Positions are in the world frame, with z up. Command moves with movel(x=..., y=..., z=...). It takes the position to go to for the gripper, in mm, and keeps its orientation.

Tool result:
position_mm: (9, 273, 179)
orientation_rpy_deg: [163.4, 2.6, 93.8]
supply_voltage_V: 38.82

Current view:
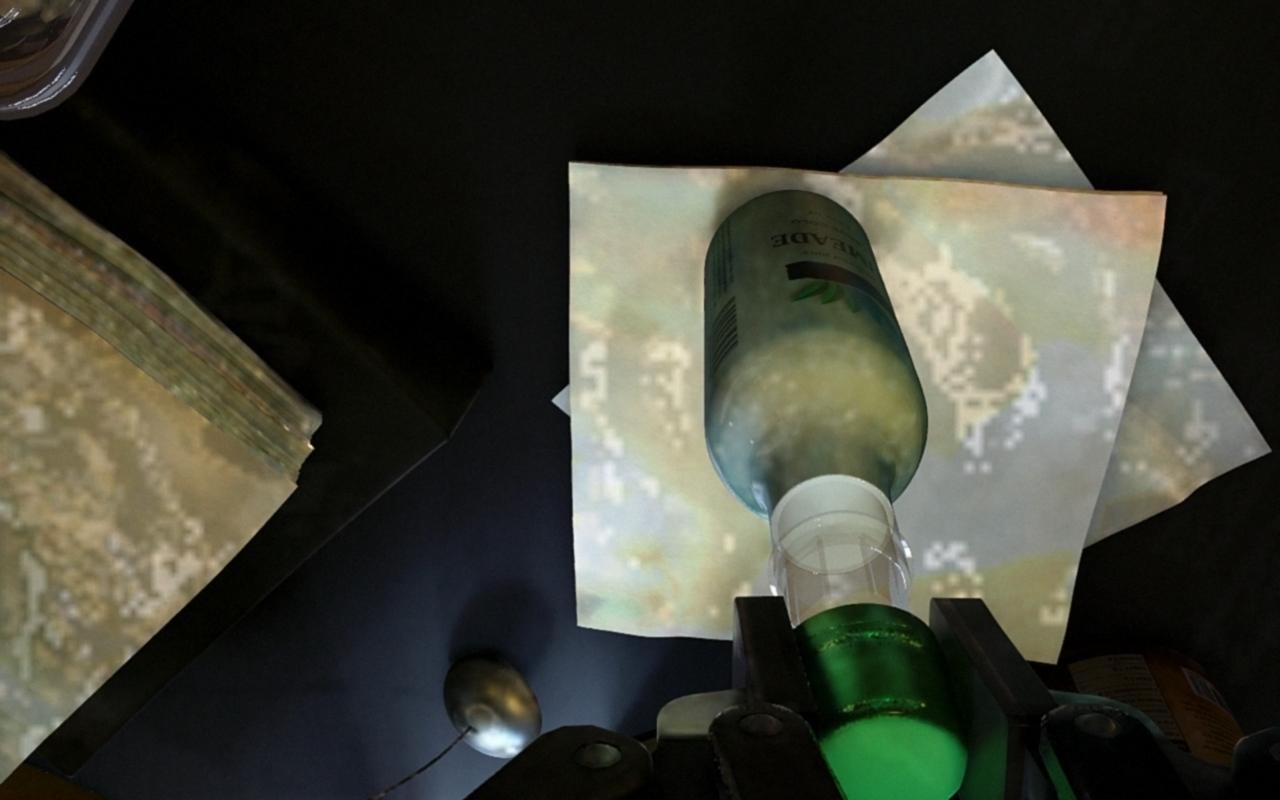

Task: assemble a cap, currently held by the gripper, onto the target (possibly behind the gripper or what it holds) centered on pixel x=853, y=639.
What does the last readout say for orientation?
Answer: [163.4, 2.6, 93.8]
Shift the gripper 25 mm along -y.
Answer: movel(x=9, y=248, z=179)
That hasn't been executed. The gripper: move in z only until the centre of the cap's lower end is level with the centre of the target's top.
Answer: movel(x=9, y=273, z=165)
